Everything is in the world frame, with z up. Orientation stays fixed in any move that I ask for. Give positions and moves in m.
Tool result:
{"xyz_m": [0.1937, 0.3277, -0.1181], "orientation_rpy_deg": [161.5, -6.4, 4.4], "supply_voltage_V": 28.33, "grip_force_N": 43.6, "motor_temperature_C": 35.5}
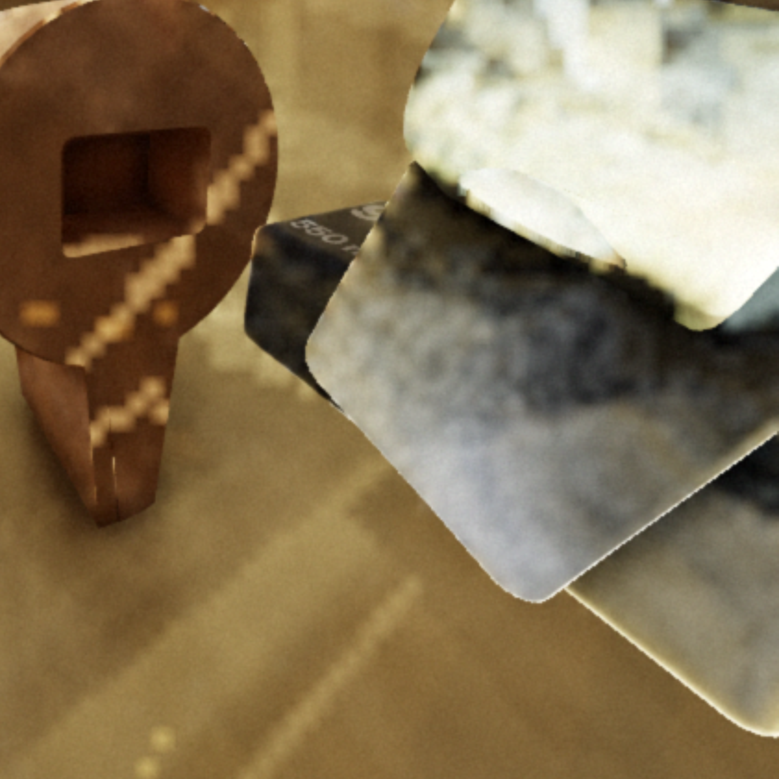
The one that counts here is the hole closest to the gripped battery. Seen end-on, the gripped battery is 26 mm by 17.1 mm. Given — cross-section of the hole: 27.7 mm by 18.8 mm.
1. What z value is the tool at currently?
-0.1181
